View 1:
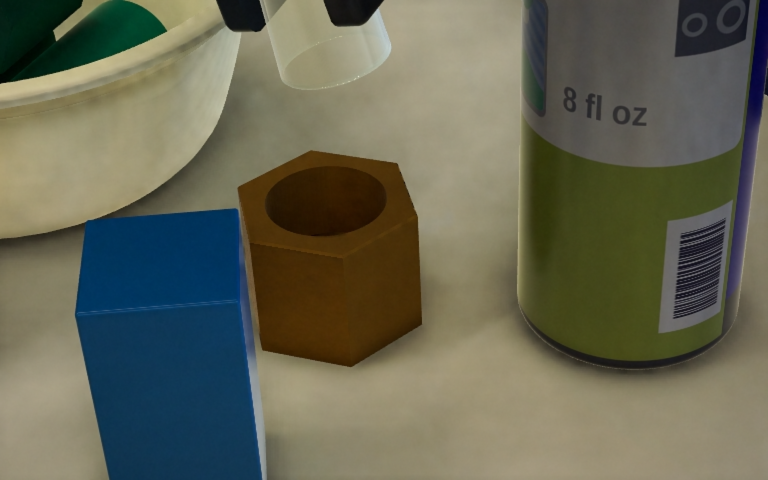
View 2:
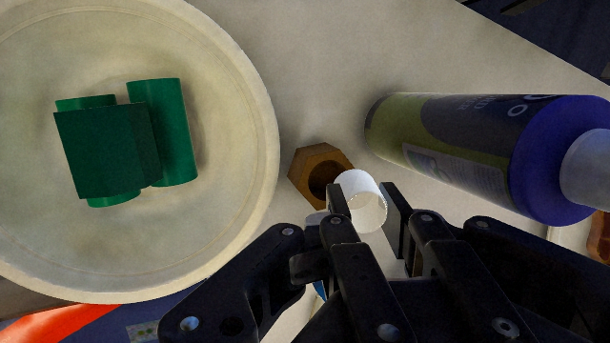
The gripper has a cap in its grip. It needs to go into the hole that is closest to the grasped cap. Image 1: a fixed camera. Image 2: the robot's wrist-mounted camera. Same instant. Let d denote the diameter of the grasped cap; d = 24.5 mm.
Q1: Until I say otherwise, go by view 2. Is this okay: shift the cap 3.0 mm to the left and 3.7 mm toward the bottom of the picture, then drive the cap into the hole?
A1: Not yet. Tilt the cap's rear end 12.5 degrees to the right and 2.1 degrees toward the top of the picture, pivoting on its leading end. Then make that move, and push it straight in.
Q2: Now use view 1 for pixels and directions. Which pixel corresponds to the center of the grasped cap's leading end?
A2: (335, 61)
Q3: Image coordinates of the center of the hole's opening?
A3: (325, 200)
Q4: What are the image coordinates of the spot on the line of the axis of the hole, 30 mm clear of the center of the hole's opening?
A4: (316, 85)
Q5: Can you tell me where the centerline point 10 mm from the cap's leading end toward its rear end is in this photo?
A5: (323, 19)
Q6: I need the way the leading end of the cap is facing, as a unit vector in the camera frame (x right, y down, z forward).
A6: [0.25, 0.82, 0.51]
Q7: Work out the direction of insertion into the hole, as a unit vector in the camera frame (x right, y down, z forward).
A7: [0.04, 0.81, 0.59]
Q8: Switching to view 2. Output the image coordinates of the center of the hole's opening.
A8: (328, 180)
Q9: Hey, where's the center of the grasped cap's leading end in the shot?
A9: (353, 190)
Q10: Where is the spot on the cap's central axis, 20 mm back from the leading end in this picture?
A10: (360, 203)
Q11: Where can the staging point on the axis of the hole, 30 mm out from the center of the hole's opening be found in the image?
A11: (345, 194)
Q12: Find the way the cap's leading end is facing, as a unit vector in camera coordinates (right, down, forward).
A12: [-0.04, -0.28, 0.96]
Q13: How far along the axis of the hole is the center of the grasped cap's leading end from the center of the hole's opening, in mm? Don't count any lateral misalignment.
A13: 34.6 mm
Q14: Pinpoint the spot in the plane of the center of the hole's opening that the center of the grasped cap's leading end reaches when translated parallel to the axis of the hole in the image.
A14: (333, 175)
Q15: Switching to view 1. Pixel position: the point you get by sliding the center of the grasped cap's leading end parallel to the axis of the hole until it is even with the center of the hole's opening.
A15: (345, 194)
